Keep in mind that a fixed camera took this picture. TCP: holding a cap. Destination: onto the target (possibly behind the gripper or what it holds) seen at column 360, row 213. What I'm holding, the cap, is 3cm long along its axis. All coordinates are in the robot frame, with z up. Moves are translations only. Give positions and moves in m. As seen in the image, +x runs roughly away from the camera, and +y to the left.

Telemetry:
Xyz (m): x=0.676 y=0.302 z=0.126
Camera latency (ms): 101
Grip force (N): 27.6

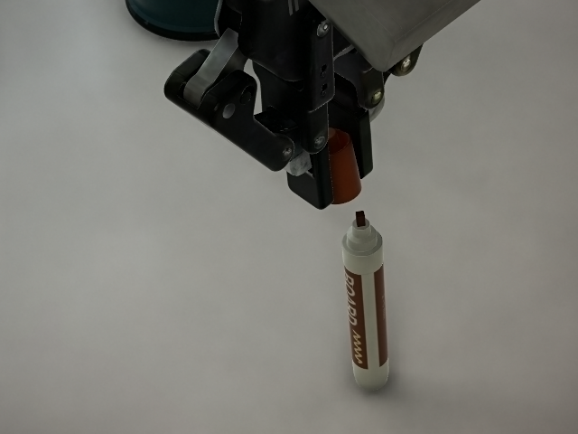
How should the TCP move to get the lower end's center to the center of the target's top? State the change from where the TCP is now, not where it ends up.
x=-0.003 y=-0.008 z=-0.011
